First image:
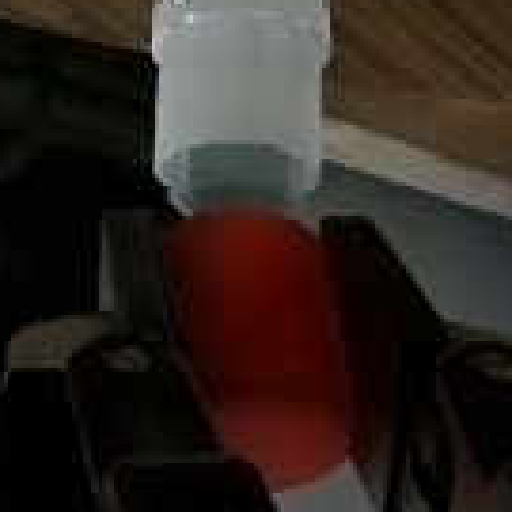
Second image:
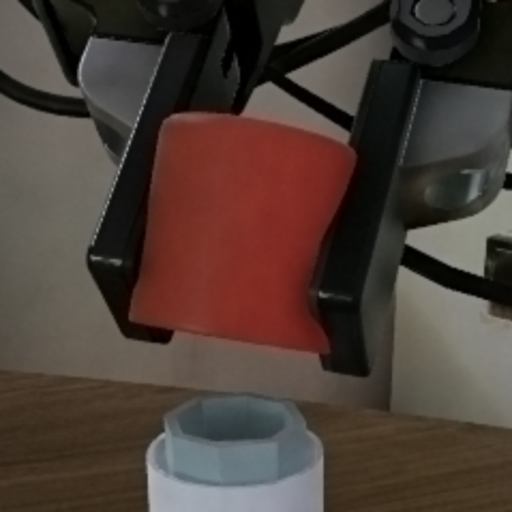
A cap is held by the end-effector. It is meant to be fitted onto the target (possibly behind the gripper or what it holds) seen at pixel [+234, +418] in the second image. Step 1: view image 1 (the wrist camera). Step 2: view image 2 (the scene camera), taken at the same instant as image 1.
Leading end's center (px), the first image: (228, 270)
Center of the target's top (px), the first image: (235, 204)
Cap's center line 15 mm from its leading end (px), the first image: (242, 365)
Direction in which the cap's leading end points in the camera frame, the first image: [0.01, -0.68, 0.73]
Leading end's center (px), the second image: (230, 337)
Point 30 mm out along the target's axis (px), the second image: (227, 192)
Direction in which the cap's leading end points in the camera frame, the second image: [-0.17, 0.98, 0.05]
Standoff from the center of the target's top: 10.4 mm
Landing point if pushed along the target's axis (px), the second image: (232, 411)
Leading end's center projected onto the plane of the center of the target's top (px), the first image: (231, 198)
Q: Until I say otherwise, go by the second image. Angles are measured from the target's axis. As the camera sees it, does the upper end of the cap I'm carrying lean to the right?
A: Yes
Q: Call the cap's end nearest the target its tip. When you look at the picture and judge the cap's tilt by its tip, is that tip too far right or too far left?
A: The tip is too far left.
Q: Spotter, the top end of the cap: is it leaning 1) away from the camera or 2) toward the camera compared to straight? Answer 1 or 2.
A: 1
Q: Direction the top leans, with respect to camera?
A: Away from the camera.
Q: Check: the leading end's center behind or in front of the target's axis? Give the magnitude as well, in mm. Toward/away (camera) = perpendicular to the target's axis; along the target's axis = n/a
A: 2.4 mm behind
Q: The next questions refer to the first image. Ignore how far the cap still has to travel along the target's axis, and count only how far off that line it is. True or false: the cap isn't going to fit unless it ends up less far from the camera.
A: False
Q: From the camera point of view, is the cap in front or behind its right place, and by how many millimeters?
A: In front, 2.4 mm
